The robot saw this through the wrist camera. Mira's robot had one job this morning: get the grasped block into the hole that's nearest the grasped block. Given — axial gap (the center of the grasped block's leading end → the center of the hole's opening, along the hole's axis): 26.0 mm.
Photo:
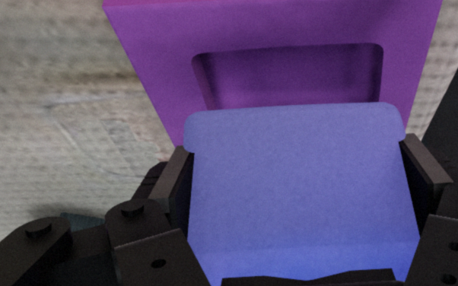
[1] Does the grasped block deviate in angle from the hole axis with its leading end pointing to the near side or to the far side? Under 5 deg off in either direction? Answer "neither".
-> neither
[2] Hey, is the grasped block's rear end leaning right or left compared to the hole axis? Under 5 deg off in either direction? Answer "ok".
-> ok
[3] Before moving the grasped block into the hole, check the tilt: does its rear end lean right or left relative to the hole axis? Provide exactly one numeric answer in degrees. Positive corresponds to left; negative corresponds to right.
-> -1
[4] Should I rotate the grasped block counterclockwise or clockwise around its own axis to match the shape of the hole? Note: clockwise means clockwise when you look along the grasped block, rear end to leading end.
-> Counterclockwise
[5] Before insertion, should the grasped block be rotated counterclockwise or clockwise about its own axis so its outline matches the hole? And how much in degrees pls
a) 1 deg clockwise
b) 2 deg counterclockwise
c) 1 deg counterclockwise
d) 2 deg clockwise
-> b
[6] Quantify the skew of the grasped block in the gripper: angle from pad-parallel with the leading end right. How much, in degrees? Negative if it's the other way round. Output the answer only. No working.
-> 0
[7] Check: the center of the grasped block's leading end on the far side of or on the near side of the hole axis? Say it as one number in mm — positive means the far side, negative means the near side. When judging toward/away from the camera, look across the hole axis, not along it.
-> -5.0
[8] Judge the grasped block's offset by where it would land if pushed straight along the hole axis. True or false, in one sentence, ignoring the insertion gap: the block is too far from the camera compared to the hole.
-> False, it is not too far from the camera.
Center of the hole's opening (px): (292, 101)
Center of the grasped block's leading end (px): (294, 152)
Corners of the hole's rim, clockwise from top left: (186, 51), (389, 40), (372, 138), (220, 146)
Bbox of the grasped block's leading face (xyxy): [185, 97, 401, 192]
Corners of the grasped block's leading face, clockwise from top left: (185, 106), (401, 97), (374, 184), (215, 192)
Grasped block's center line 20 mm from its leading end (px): (297, 203)
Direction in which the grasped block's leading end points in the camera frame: [-0.05, -0.79, 0.61]
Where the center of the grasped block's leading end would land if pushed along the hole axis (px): (292, 94)
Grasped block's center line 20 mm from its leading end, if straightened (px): (296, 203)
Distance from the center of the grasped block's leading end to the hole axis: 5.0 mm
